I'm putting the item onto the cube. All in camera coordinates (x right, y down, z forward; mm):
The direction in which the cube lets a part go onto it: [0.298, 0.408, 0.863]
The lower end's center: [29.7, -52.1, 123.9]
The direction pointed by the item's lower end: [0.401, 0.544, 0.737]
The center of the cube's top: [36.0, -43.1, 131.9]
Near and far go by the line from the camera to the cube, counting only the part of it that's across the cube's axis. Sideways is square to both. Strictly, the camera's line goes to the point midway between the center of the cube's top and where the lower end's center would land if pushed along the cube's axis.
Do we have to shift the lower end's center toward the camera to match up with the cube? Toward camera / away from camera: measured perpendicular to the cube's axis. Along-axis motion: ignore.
Yes
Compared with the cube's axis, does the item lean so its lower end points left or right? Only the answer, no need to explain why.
Right
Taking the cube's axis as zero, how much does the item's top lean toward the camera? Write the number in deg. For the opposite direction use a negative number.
-10
